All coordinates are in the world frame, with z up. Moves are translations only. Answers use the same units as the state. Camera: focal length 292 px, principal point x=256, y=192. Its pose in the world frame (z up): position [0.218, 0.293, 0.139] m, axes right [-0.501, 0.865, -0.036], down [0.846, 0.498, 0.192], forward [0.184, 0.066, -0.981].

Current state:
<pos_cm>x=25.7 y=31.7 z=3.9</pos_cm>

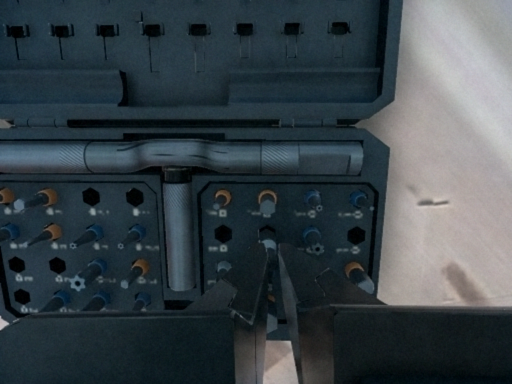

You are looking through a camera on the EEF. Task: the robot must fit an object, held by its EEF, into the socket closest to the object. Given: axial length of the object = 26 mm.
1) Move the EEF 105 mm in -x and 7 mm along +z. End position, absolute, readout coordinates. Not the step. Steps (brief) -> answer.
Now at x=25.7 y=31.7 z=3.9
Move by x=-10.5 y=0.0 z=0.7
x: 25.7 - 10.5 = 15.2
y: 31.7 + 0.0 = 31.7
z: 3.9 + 0.7 = 4.6
Answer: x=15.2 y=31.7 z=4.6
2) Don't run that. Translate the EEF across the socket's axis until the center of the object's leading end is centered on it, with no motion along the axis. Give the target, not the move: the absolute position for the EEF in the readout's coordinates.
x=25.6 y=31.7 z=3.9
